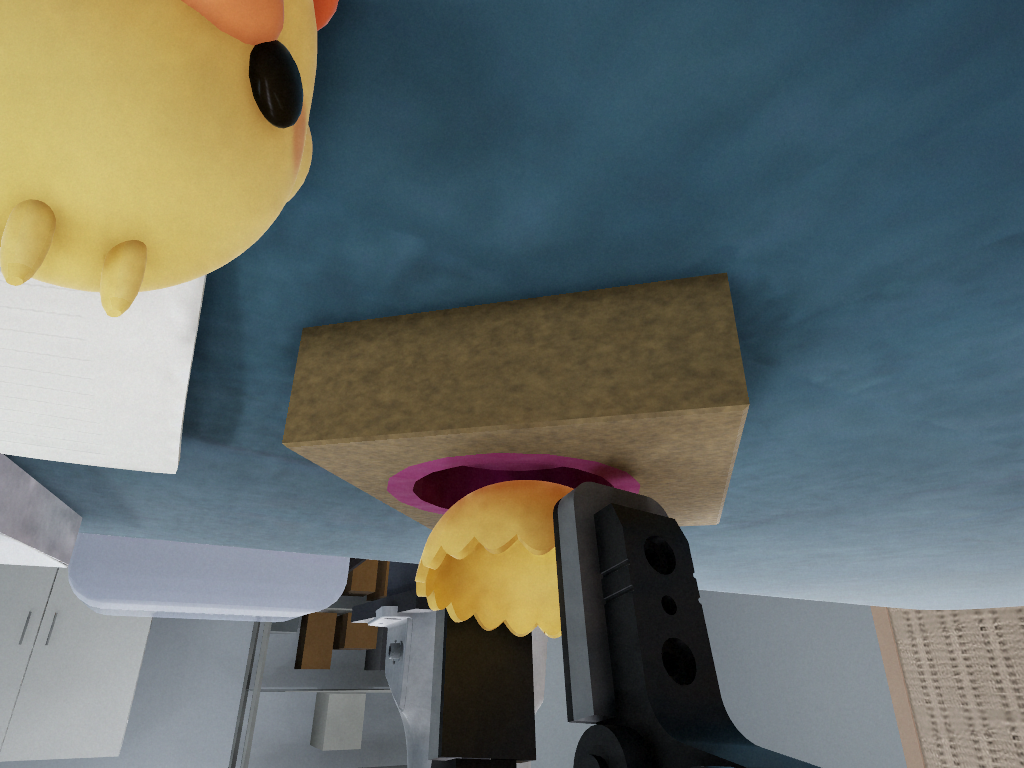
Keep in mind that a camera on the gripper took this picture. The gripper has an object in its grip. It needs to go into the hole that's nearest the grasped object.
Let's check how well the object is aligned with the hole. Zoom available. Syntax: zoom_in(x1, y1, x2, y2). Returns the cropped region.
zoom_in(310, 300, 770, 760)
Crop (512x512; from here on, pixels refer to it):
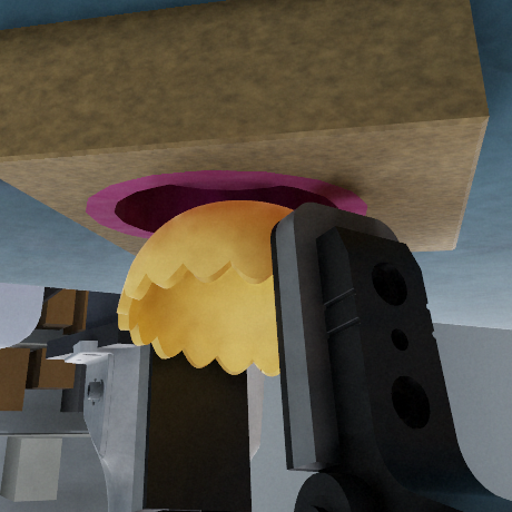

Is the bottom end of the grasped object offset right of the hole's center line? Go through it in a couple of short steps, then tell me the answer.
Leading end at (248, 233), hole at (226, 215)
Gap along the axis ≈ 3.7 mm
Pushed straight in, it lands at (248, 215)
Its miss has a component of 22.4 px right
Scale that way ≈ 4.9 px/mm
Offset = 22.4 / 4.9 = 4.6 mm
Final answer: yes

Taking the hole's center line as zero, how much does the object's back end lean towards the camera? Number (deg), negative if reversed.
15

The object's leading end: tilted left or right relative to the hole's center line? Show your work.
Leading end at (248, 233)
20 mm back along its center line: (242, 331)
If it were straight, that would be at (249, 338)
The difference has a component of 7.3 px left
At about 5.39 px/mm, that's 7.3 / 5.39 = 1.4 mm
Its back end leans asin(1.4 / 20) = 4° that way, so its leading end points right
Final answer: right

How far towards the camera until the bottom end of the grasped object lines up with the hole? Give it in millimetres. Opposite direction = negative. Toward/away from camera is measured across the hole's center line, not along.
-0.2
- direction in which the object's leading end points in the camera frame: [0.08, -0.76, 0.65]
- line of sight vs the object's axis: 61 degrees
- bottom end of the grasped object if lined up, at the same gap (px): (226, 233)
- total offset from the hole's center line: 4.6 mm
